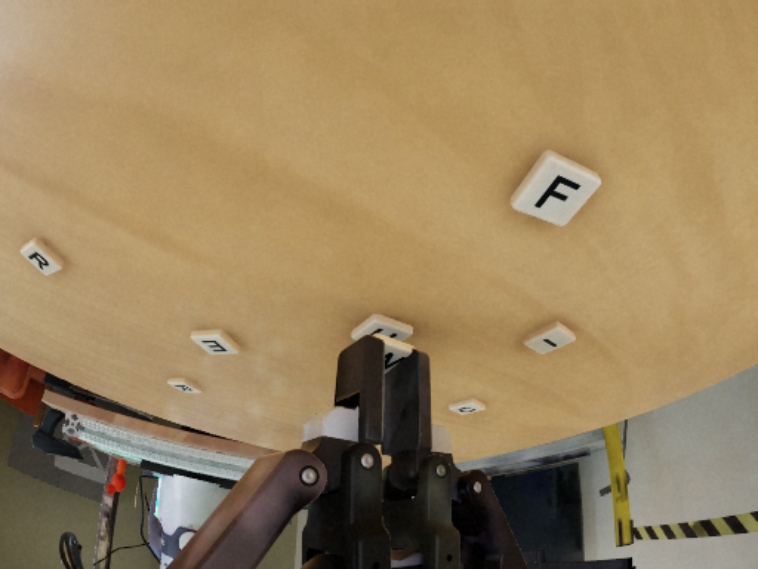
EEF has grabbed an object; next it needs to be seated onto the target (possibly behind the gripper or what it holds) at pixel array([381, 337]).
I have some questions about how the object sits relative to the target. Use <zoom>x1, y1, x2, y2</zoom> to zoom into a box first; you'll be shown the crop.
<zoom>270, 270, 420, 420</zoom>
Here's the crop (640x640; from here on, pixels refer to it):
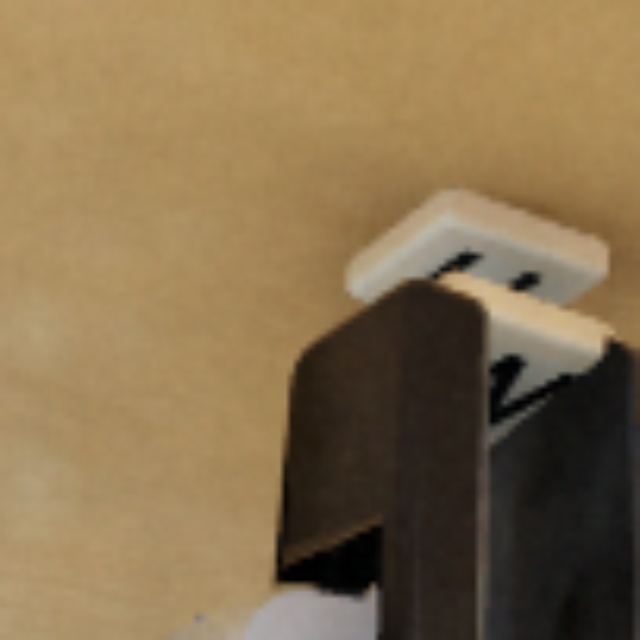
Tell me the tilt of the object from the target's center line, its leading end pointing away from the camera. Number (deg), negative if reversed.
9
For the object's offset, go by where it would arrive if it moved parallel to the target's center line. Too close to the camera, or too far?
Too close.
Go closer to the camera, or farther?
Farther.
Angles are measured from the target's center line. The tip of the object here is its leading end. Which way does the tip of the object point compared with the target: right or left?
Left
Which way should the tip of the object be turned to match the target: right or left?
Right
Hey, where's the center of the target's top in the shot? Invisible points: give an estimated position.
[476, 289]
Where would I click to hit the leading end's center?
[474, 348]
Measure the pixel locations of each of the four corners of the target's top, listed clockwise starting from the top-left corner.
[340, 297], [447, 218], [616, 279], [500, 350]
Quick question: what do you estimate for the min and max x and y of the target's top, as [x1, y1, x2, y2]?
[340, 218, 616, 350]
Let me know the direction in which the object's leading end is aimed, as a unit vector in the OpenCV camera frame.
[-0.09, -0.71, 0.70]
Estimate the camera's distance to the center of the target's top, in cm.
15.1 cm
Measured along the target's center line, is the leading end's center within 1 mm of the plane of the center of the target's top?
No
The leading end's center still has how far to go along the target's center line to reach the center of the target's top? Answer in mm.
8 mm
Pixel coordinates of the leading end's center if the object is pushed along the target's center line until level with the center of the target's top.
[477, 271]
